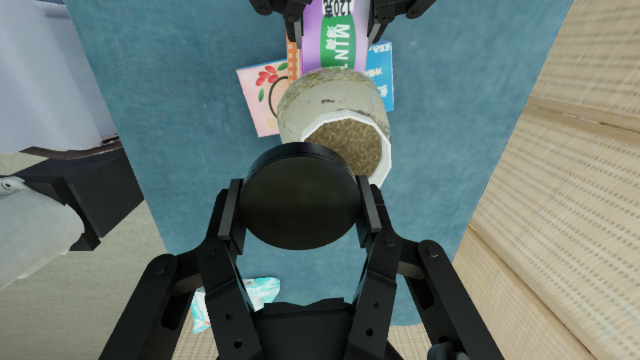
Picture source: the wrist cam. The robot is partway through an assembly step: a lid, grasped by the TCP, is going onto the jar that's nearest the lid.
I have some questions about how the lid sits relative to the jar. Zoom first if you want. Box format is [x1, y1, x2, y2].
[210, 20, 520, 330]
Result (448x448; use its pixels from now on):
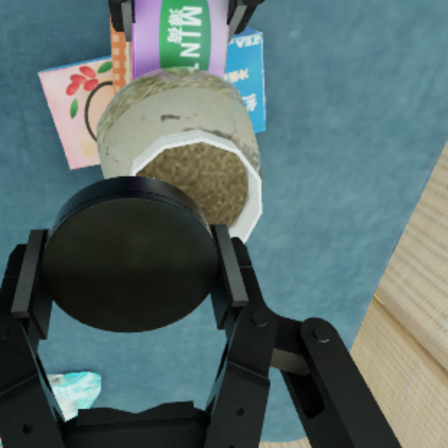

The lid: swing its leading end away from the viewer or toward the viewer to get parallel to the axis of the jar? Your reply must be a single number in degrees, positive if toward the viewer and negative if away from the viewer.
-4

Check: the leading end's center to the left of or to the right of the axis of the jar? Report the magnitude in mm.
27 mm left

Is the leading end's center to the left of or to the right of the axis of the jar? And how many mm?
27 mm left

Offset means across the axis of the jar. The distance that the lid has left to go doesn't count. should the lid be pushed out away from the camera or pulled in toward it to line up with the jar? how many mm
pulled in toward the camera, 12 mm

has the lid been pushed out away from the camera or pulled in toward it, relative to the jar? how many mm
pushed out away from the camera, 12 mm

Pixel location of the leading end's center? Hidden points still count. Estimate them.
(131, 248)

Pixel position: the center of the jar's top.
(193, 209)

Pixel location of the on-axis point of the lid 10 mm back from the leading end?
(132, 263)

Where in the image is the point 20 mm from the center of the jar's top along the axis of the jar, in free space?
(200, 233)

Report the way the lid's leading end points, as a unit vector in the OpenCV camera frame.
[-0.09, -0.55, 0.83]

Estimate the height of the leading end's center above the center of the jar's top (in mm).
7

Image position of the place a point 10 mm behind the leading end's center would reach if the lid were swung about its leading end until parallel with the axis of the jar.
(130, 262)

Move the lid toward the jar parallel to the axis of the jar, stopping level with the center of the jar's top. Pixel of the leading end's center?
(132, 239)
